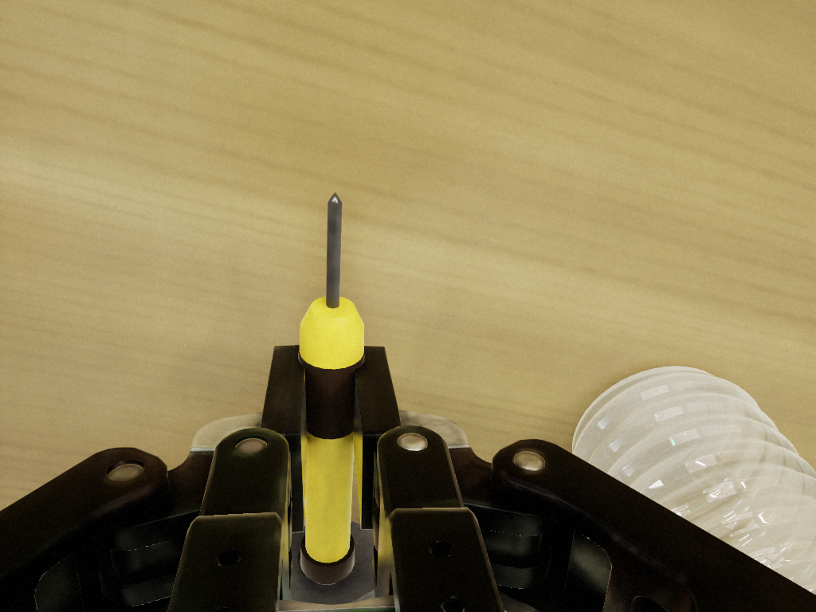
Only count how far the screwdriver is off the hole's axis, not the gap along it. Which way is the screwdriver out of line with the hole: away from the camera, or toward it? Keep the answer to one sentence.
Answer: It is out of line toward the camera.
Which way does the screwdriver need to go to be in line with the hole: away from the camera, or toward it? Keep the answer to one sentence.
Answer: It needs to go away from the camera.
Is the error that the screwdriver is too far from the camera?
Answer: No
